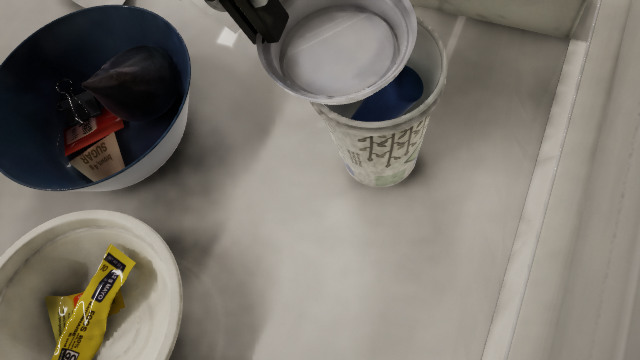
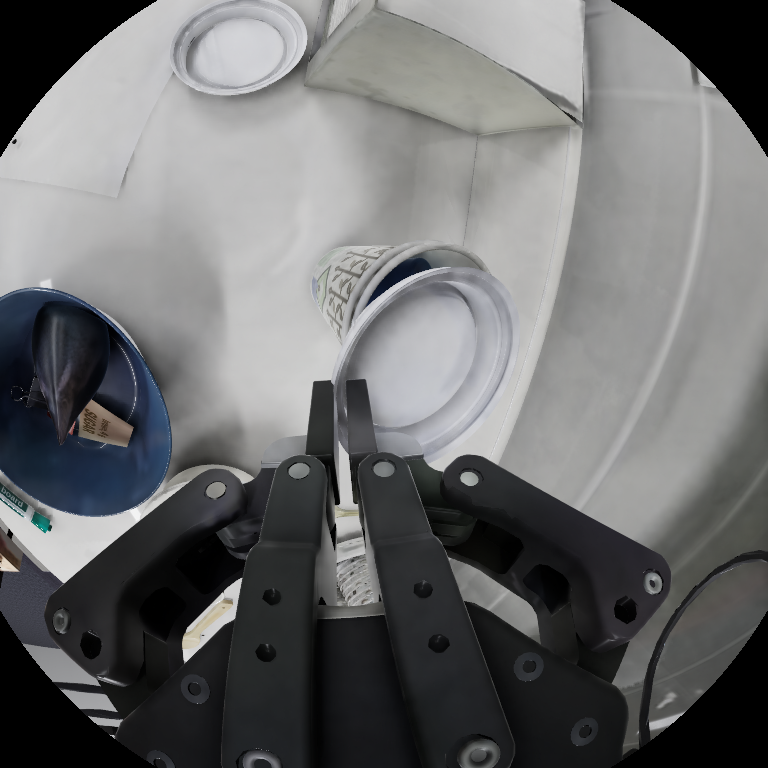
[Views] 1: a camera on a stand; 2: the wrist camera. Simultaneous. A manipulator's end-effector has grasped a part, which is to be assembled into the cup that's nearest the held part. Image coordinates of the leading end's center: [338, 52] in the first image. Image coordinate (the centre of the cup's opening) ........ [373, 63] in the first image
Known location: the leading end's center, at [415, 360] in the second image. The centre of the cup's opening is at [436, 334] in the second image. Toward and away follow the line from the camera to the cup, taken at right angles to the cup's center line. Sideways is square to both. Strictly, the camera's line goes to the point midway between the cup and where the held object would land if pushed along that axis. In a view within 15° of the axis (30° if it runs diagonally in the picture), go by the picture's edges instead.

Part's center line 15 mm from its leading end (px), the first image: [336, 36]
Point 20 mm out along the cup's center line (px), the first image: [371, 41]
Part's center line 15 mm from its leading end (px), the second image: [435, 377]
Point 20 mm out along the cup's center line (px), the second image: [462, 350]
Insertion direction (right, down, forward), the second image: [-0.46, -0.48, 0.75]
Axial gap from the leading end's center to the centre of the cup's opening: 11.5 mm
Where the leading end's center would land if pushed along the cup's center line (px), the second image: [401, 350]
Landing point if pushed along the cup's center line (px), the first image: [340, 64]
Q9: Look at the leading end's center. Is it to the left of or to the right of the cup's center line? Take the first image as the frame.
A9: Left
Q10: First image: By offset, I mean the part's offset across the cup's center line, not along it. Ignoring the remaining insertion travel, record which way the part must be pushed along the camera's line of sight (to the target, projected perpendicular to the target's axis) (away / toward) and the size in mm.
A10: Toward, 2.4 mm
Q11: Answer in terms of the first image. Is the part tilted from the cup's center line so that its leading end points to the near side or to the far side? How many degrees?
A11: 1° to the far side
